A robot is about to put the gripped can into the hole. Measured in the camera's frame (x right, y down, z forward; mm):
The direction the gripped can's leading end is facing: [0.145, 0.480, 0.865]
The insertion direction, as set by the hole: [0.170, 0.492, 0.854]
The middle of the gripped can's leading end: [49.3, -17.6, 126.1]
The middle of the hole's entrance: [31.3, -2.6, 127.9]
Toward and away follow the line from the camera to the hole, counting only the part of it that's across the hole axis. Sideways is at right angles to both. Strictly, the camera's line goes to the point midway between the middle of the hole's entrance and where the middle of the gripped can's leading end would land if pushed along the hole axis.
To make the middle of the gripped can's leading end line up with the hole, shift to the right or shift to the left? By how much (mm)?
14.9 mm left
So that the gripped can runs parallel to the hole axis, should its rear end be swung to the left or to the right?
left
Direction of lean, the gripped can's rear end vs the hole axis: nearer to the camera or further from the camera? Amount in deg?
0.5 degrees nearer
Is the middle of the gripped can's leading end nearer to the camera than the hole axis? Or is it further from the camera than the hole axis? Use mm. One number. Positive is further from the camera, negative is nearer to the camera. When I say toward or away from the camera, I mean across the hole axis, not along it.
17.2
